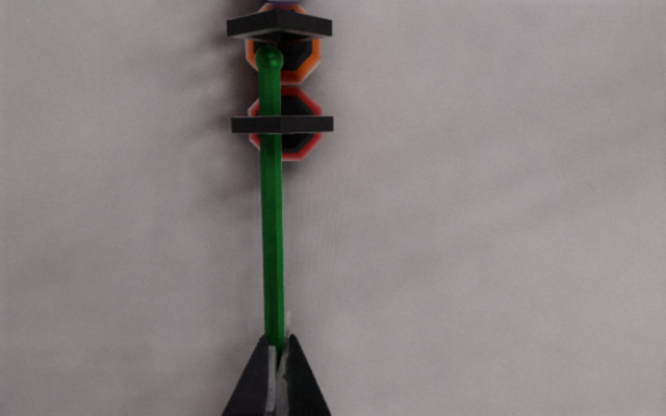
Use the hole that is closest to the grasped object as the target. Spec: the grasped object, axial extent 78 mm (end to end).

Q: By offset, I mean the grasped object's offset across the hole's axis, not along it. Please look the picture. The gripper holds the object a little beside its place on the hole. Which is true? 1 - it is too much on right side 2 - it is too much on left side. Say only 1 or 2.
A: 2
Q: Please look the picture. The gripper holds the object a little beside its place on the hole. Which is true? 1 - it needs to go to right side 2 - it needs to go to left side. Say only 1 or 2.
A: 1
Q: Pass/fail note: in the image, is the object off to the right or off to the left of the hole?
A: Off to the left
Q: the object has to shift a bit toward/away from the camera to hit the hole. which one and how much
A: toward, 2.9 mm
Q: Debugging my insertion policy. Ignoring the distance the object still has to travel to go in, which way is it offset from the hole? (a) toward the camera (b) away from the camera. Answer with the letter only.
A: b
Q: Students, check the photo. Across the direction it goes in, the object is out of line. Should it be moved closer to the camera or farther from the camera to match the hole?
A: Closer
